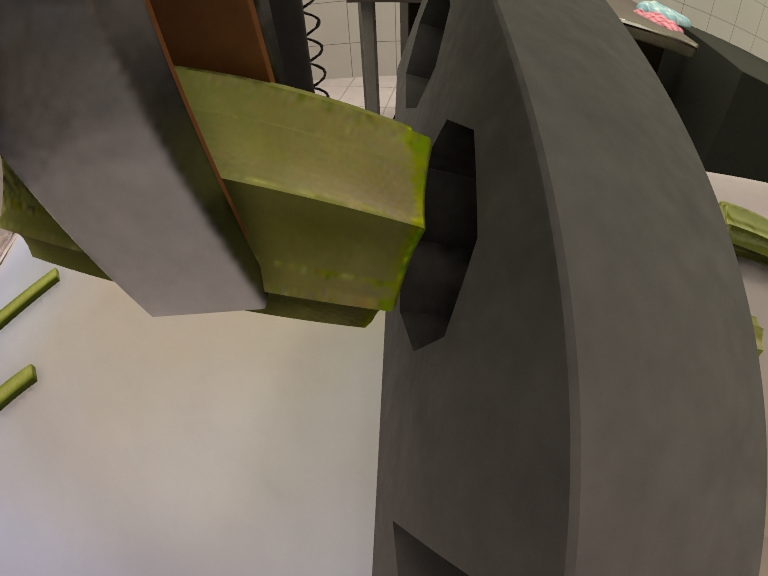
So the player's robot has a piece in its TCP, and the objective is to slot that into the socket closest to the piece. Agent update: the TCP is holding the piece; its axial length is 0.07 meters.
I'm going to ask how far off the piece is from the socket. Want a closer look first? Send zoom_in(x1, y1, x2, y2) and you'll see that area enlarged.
zoom_in(80, 10, 510, 440)
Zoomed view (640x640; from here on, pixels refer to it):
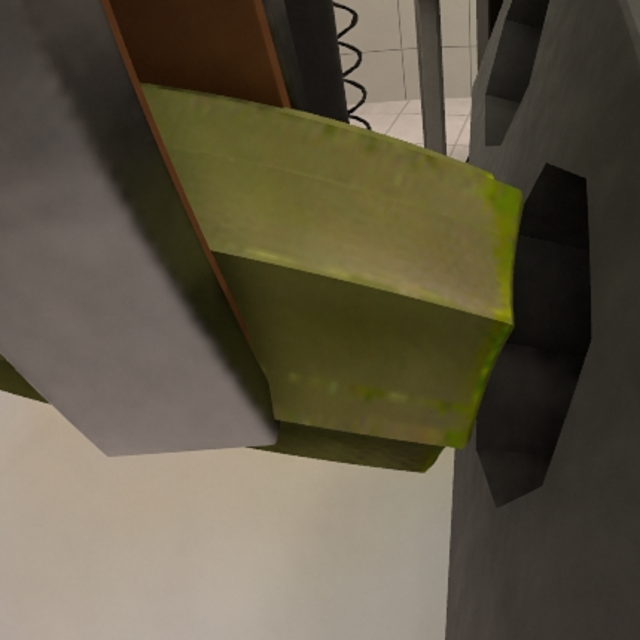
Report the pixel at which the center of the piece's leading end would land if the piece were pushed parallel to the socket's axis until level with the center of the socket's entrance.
(521, 330)
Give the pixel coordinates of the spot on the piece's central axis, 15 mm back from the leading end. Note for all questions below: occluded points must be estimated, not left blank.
(349, 292)
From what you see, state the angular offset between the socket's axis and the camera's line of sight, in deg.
73
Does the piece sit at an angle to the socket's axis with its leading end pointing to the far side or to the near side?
far side
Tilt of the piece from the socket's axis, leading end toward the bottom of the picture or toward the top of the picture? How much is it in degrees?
5° down
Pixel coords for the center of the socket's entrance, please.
(521, 331)
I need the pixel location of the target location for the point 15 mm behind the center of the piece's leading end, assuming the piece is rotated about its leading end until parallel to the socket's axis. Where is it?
(347, 302)
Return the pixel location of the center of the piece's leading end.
(464, 320)
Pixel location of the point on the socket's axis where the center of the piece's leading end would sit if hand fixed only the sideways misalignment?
(464, 321)
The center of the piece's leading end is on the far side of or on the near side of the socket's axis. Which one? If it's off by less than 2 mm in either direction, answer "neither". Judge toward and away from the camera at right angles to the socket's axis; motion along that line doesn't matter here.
neither
